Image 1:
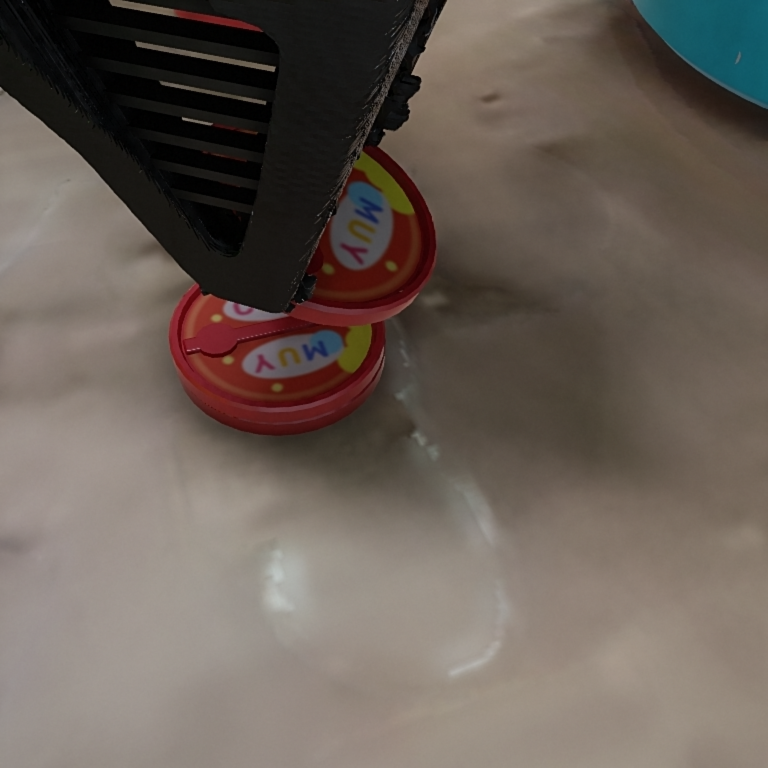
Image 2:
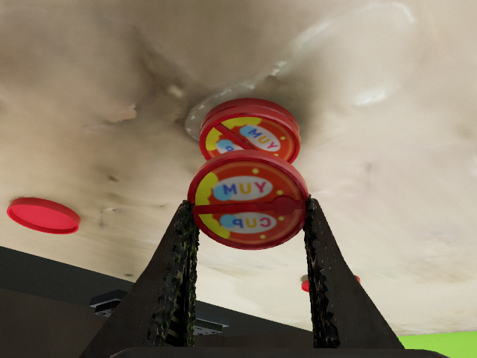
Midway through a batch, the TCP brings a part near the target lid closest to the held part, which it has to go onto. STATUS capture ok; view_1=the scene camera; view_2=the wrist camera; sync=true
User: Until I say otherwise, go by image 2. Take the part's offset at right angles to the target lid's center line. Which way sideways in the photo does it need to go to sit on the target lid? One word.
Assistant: left
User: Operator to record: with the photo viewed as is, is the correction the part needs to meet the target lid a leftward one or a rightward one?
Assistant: Leftward
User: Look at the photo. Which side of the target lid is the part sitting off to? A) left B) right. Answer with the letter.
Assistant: B
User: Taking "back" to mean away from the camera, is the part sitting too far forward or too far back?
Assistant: too far forward
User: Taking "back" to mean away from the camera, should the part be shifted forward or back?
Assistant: back
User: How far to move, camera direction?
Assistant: 10 mm away from the camera.
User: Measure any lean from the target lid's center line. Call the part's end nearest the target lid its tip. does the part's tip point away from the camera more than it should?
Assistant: yes
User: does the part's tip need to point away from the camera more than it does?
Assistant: no
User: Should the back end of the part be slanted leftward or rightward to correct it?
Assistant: It should be slanted rightward.
